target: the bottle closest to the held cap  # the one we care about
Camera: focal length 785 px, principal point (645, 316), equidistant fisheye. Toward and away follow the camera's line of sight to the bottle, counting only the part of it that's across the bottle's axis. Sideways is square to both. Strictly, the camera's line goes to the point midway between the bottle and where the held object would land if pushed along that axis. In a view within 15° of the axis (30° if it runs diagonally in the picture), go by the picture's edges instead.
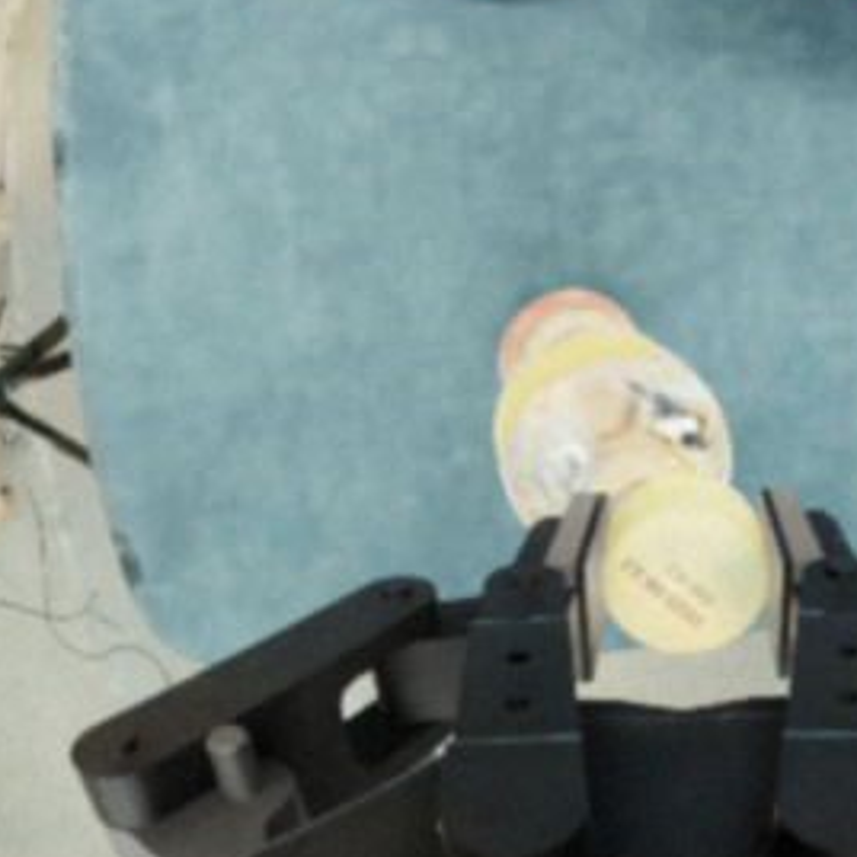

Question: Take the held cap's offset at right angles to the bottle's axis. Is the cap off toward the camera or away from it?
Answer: toward
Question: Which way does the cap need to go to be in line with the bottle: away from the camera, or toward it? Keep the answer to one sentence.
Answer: It needs to go away from the camera.
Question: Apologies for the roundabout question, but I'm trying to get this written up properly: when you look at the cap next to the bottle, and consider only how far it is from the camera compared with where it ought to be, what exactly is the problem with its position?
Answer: It's too close to the camera
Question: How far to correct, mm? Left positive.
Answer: 5.0 mm
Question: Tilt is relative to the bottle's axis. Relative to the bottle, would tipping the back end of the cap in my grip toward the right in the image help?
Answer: Yes
